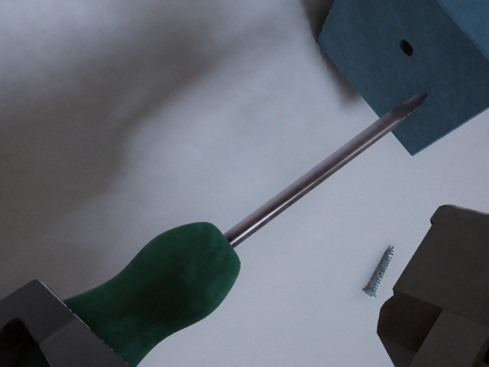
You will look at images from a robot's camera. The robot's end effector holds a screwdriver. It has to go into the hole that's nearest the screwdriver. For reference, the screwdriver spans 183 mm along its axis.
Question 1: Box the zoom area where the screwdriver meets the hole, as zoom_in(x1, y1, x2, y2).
zoom_in(319, 0, 489, 170)
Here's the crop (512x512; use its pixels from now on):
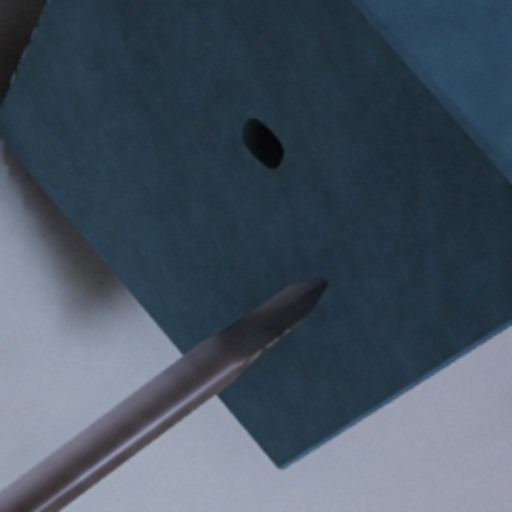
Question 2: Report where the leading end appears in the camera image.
(325, 281)
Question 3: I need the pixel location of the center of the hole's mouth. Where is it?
(262, 143)
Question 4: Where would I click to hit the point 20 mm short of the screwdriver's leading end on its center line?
(171, 395)
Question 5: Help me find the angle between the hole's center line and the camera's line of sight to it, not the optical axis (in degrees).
59°
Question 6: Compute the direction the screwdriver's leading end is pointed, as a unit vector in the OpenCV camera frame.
[0.80, -0.58, 0.14]
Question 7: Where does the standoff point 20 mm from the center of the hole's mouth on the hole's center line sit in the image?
(116, 255)
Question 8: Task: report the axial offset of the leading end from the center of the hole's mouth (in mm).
5 mm
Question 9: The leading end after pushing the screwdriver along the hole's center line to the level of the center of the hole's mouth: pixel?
(362, 252)
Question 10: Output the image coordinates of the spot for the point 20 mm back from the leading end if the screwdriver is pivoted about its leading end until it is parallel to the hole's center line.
(177, 398)
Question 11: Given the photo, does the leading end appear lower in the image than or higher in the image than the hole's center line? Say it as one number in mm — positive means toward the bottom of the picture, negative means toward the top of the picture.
15
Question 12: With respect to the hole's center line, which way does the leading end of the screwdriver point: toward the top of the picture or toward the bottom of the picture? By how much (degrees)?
Down, 1°
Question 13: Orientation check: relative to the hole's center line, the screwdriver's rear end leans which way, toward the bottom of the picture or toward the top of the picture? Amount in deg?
Up, 1°
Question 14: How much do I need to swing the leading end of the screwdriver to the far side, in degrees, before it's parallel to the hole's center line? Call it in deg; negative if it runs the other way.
2
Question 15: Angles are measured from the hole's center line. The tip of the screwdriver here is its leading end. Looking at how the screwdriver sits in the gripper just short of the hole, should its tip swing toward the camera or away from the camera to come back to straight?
Its tip should swing 2° away from the camera.
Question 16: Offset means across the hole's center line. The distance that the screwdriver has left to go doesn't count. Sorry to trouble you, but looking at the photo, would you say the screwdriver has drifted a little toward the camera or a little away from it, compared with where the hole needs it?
toward
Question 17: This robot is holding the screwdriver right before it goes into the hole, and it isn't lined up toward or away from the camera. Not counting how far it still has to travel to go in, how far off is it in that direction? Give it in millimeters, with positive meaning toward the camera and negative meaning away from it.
+2 mm
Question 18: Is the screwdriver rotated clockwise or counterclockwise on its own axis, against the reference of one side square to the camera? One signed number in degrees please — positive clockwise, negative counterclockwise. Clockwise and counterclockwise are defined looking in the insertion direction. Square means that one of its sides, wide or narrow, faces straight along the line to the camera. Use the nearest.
-4
